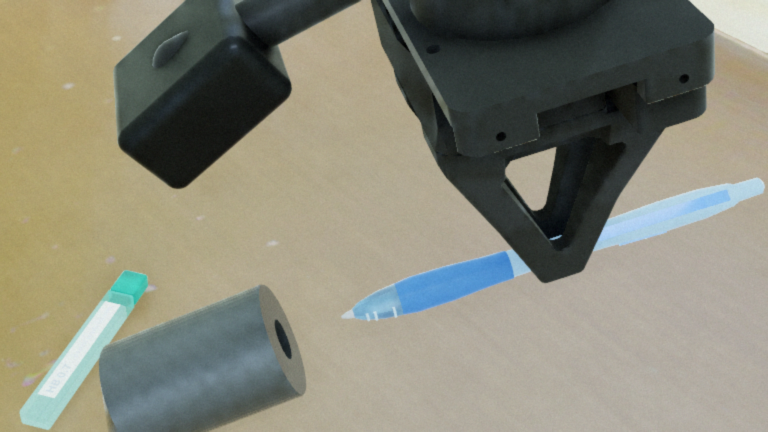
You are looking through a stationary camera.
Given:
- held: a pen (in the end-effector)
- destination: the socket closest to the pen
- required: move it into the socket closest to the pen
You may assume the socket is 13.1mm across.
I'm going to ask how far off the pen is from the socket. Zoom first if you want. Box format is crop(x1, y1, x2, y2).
crop(230, 180, 470, 420)
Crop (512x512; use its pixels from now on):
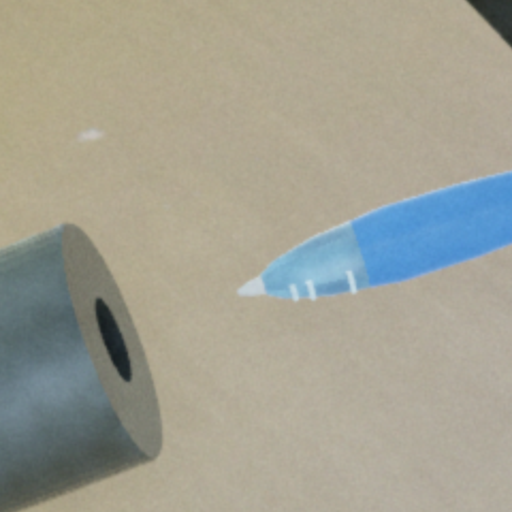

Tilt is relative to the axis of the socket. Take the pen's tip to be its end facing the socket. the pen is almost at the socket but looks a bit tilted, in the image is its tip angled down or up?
its tip is angled up.

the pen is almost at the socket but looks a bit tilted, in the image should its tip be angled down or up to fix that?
its tip should be angled down.

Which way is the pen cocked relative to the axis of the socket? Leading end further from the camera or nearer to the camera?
Nearer

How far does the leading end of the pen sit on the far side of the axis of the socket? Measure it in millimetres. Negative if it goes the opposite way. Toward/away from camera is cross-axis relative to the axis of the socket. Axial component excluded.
6.4

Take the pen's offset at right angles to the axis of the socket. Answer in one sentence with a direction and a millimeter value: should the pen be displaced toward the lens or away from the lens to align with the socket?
It should be displaced 6.4 mm toward the lens.
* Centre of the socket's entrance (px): (113, 339)
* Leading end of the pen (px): (237, 292)
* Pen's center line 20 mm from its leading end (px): (366, 252)
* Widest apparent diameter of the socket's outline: 90 px
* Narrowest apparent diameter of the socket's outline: 19 px
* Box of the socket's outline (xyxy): [95, 297, 131, 382]
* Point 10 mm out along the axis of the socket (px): (176, 315)
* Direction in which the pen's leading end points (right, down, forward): [-0.95, 0.29, -0.06]
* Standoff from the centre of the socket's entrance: 18.6 mm
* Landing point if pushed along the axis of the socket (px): (122, 337)
